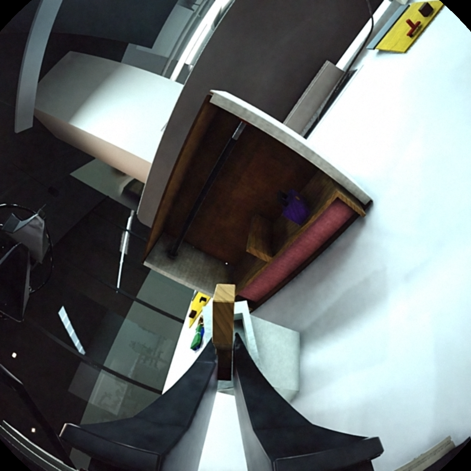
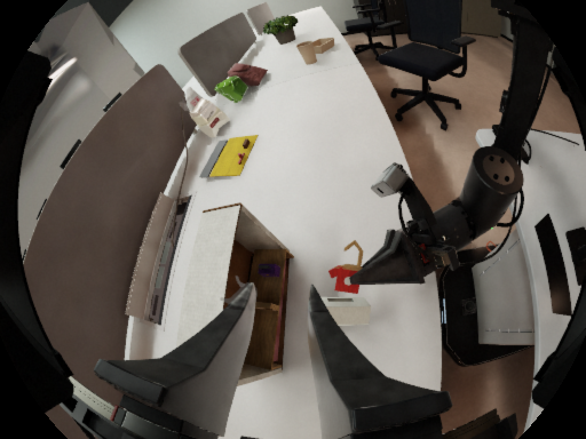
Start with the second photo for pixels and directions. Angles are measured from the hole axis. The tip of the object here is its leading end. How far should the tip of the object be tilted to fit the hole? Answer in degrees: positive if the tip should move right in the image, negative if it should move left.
+5°

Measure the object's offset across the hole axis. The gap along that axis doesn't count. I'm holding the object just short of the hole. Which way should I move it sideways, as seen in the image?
Left.

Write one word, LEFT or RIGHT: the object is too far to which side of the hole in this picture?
RIGHT

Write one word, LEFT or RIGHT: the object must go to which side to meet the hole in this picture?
LEFT

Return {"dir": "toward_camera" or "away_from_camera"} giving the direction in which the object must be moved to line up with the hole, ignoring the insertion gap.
{"dir": "away_from_camera"}
